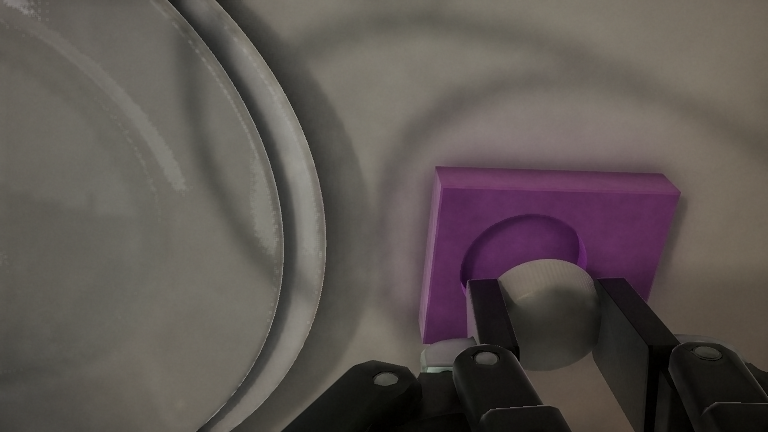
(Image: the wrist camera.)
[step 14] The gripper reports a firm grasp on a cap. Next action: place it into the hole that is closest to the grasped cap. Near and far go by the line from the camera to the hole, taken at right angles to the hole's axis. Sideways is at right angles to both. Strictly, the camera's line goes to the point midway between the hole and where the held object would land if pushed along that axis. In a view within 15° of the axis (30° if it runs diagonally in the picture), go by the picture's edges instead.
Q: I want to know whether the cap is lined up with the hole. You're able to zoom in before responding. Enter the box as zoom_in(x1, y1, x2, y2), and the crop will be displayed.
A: zoom_in(400, 180, 630, 410)
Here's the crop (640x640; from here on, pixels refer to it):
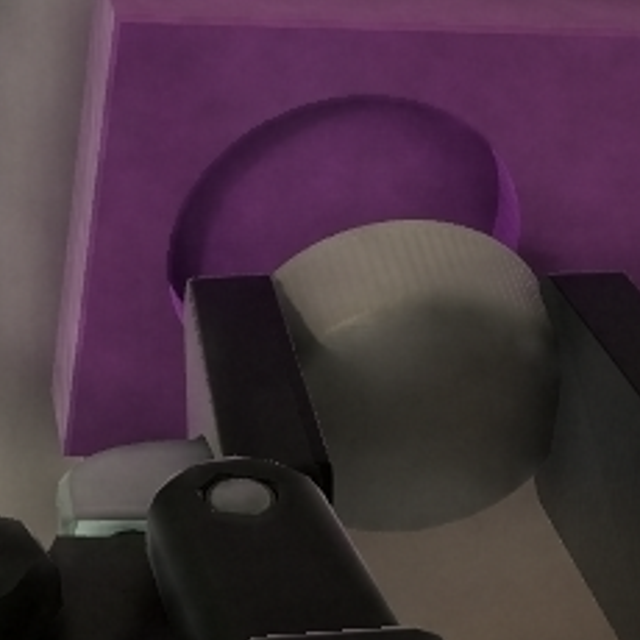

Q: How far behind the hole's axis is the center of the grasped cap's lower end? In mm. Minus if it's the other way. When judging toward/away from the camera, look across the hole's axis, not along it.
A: 2.0

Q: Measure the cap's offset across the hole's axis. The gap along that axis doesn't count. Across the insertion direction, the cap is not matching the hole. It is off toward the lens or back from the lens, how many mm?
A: Back from the lens, 2.0 mm.

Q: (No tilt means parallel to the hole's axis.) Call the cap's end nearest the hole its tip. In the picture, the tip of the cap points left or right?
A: right

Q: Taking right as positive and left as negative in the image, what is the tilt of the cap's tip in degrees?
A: 3°

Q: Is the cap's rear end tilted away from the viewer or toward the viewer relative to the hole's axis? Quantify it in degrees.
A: away, 3°

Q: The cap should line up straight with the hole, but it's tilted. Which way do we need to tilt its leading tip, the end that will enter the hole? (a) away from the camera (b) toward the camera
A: a
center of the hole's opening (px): [343, 251]
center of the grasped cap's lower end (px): [387, 347]
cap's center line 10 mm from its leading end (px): [414, 423]
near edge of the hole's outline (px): [282, 112]
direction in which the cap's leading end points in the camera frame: [-0.04, -0.53, 0.84]
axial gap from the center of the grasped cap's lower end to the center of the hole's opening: 13.2 mm
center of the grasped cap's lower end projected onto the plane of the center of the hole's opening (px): [351, 265]
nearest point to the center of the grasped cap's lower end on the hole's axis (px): [379, 332]
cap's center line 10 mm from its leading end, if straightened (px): [418, 417]
